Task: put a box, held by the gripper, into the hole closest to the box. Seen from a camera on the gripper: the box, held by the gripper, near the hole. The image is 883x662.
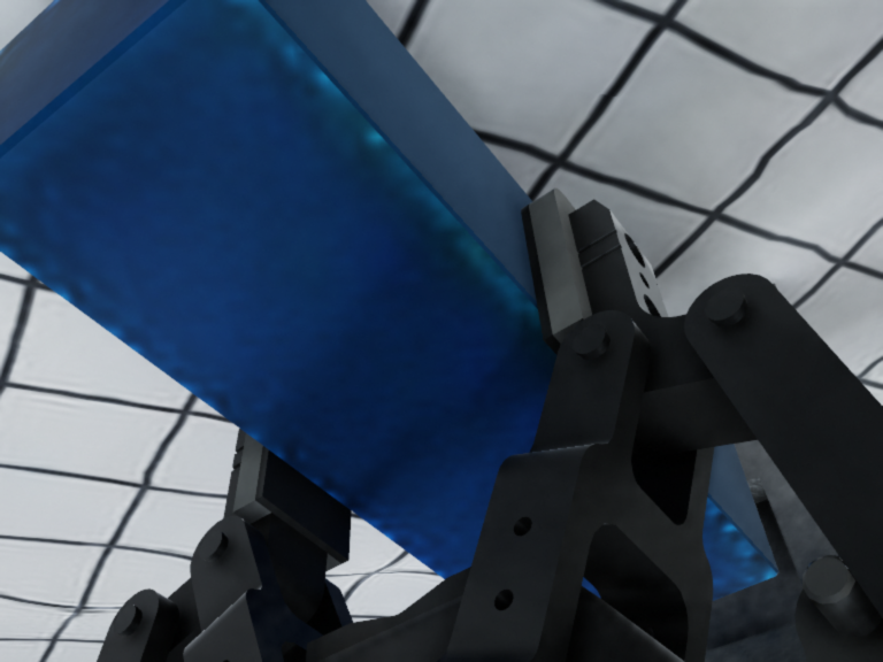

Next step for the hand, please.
Tilt the box's rear end 7° to the right and 9° toward the bottom of the picture, pivoting on its leading end. Then push it straight in.
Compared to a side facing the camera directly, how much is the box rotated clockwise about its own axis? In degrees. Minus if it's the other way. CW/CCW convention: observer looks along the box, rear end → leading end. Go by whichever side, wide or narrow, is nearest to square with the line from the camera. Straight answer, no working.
29
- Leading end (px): [646, 555]
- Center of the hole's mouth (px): [674, 581]
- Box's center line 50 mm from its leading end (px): [526, 443]
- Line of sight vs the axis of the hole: 25°
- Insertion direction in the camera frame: [0.49, 0.49, 0.72]
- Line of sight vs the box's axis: 38°
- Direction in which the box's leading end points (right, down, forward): [0.59, 0.57, 0.57]
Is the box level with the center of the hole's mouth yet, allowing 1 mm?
No
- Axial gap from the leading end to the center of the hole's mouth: 20.0 mm
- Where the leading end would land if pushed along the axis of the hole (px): [675, 582]
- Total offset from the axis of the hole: 0.2 mm
